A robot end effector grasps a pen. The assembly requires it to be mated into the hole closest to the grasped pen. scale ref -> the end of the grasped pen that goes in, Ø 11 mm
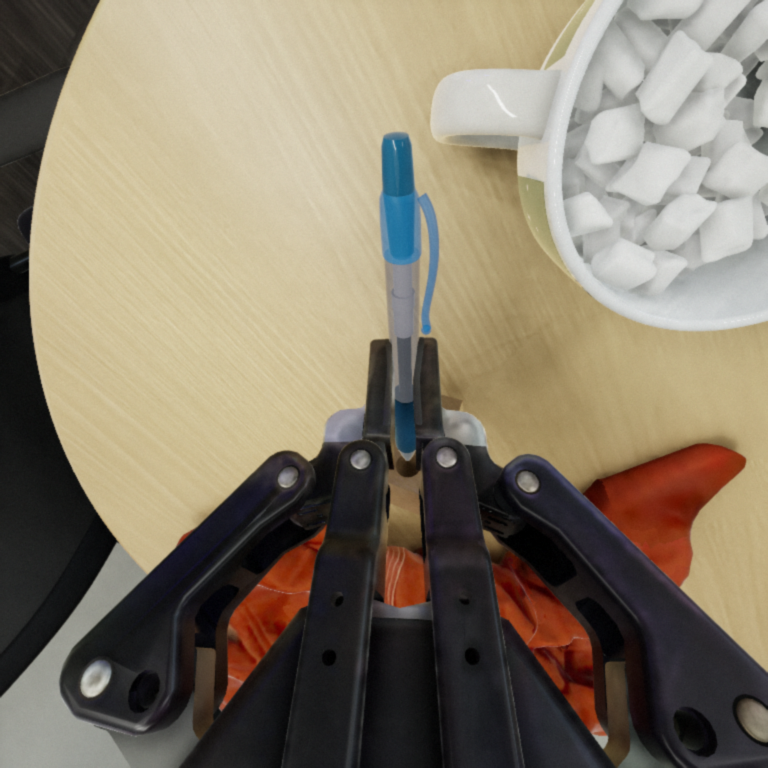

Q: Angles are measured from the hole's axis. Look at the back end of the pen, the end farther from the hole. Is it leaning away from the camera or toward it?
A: Away

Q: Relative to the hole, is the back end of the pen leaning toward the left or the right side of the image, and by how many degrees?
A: Toward the right side, 5 degrees

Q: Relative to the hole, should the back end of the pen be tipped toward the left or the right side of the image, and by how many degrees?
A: Toward the left side, 5 degrees
